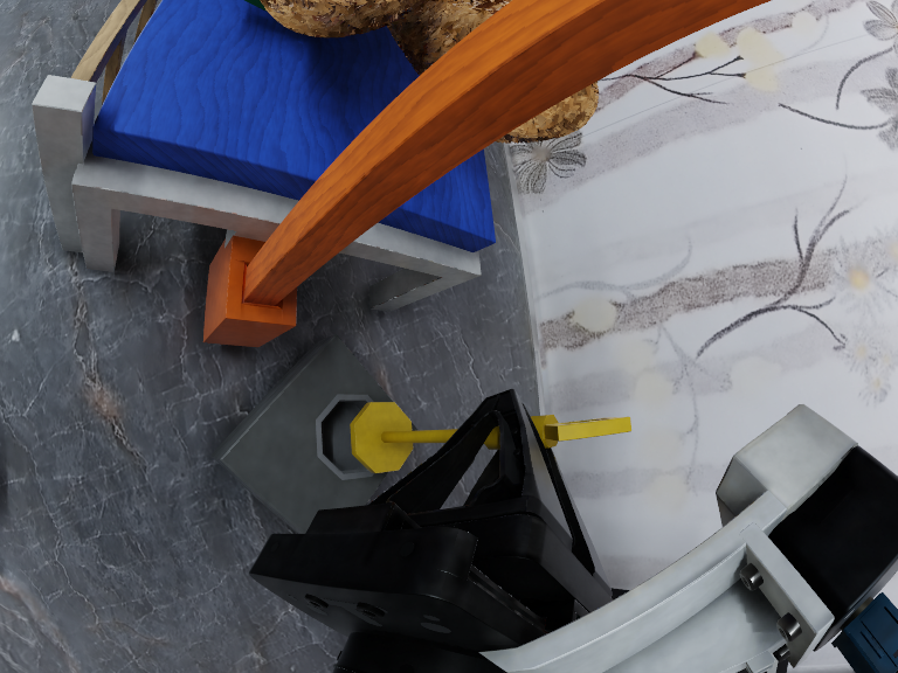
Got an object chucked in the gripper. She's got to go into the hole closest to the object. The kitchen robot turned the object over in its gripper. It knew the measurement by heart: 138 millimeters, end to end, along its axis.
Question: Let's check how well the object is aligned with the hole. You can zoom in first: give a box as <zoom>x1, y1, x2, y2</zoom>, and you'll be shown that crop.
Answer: <zoom>220, 220, 640, 640</zoom>
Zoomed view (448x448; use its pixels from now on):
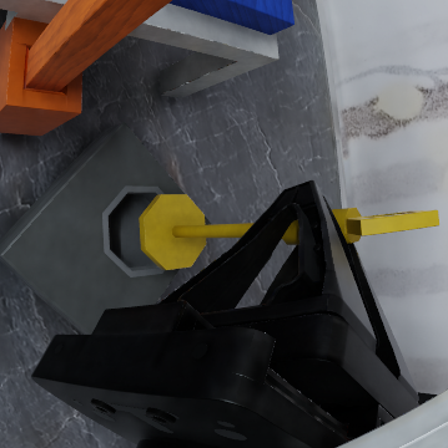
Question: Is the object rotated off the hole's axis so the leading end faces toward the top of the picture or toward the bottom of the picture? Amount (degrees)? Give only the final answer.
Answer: 0 degrees
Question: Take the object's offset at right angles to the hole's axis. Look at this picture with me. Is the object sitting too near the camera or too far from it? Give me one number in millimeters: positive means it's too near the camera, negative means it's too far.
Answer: -13.6 mm
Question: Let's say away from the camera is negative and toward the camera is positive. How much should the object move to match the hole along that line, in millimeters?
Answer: +13.6 mm
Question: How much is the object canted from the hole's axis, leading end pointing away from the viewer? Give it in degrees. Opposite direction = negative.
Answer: -1
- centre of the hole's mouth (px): (144, 231)
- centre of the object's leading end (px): (171, 231)
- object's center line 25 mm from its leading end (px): (201, 231)
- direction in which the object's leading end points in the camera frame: [-0.70, 0.19, 0.69]
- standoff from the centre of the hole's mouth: 4.5 mm
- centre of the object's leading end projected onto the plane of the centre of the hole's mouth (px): (166, 231)
